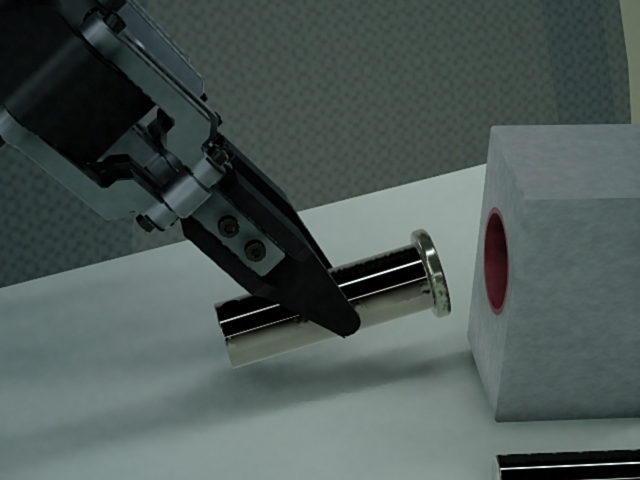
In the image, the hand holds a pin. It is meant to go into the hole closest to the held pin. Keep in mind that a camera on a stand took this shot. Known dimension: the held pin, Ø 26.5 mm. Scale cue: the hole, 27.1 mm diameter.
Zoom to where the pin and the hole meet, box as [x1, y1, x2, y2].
[170, 50, 550, 430]
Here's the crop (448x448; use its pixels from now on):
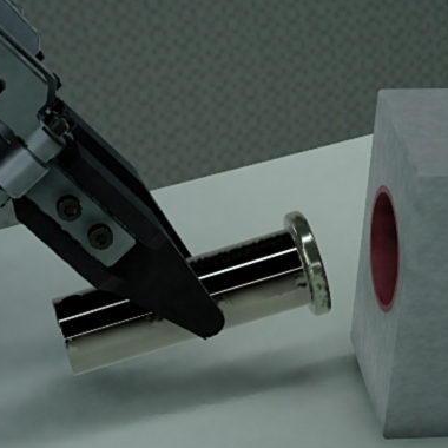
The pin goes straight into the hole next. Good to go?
No. Swing the pin's rear end 15.4° up in the image and 3.0° toward the camera, pivoting on its leading end. Shift the pin 2.5 mm up in the image and 16.4 mm toward the camera. Then push it straight in.
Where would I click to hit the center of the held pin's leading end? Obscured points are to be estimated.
(315, 261)
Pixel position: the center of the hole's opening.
(383, 248)
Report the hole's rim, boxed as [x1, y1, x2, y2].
[371, 191, 397, 306]
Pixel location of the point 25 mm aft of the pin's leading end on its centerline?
(218, 290)
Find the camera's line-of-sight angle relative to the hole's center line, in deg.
76.6
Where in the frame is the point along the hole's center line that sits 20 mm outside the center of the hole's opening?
(300, 250)
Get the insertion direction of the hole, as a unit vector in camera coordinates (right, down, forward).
[0.99, -0.02, 0.11]
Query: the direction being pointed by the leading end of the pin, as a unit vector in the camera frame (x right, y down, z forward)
[0.96, -0.29, 0.06]
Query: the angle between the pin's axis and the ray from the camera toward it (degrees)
82.3
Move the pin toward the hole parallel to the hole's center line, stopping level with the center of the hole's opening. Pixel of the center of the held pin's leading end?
(368, 259)
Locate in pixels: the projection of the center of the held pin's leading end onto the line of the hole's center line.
(328, 250)
